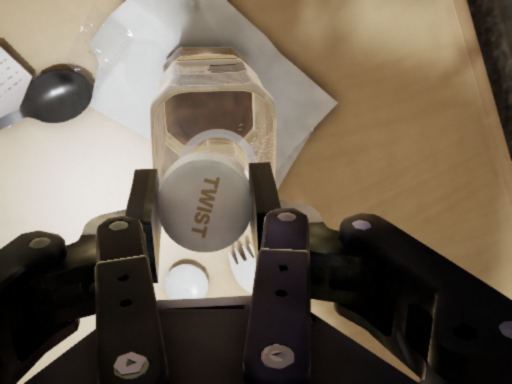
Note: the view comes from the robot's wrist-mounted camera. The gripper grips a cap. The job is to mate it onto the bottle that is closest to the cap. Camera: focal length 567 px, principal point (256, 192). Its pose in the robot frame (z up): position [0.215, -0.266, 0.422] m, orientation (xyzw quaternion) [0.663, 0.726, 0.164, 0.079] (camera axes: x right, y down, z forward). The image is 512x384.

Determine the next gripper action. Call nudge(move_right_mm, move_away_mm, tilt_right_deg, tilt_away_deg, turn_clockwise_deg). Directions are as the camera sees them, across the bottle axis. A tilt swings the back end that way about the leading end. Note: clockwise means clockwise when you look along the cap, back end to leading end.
nudge(5.9, 2.9, 0, 14, 0)

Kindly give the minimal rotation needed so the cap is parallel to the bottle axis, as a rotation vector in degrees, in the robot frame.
[-2, 14, 0]

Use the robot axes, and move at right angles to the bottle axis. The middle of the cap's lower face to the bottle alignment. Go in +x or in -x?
+x

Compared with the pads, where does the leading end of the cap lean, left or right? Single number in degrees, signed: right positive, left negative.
0

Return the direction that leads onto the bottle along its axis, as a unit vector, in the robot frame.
[0.00, 0.00, -1.00]
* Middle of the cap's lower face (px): (204, 197)
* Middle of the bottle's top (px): (220, 183)
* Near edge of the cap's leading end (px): (200, 151)
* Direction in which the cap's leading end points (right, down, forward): [-0.09, -0.11, 0.99]
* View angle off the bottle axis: 19°
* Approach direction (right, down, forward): [-0.10, -0.34, 0.93]
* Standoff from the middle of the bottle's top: 0.0209 m
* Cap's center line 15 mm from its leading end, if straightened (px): (205, 213)
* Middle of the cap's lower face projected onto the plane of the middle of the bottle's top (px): (203, 178)
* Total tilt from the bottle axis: 14°
